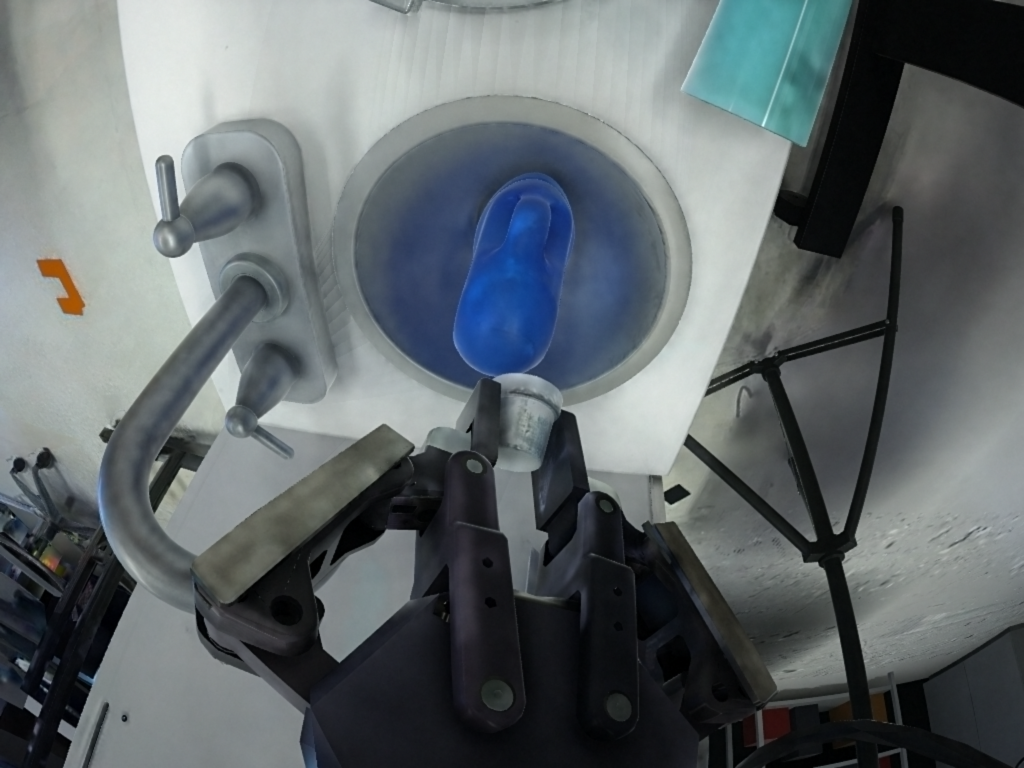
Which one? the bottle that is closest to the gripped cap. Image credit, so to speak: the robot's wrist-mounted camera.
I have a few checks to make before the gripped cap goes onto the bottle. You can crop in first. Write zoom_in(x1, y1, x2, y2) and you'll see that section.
zoom_in(430, 290, 660, 520)
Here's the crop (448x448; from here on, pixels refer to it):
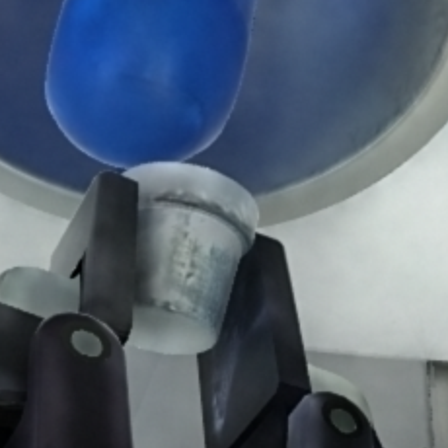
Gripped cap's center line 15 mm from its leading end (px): (169, 280)

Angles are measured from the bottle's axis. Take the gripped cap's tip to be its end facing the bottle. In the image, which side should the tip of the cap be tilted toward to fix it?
Left
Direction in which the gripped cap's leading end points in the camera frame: [0.19, -0.83, 0.53]
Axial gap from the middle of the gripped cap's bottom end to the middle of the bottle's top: 22.1 mm
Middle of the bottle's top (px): (137, 114)

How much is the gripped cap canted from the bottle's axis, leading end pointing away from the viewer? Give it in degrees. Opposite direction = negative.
-16

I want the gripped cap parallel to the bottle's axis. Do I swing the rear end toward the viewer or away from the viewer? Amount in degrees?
Toward, 16°
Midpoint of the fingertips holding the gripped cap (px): (166, 248)

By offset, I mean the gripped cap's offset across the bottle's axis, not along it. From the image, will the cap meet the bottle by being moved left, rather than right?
Yes
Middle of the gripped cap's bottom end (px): (185, 203)
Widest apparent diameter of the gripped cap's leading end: 148 px
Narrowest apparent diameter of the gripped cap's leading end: 76 px
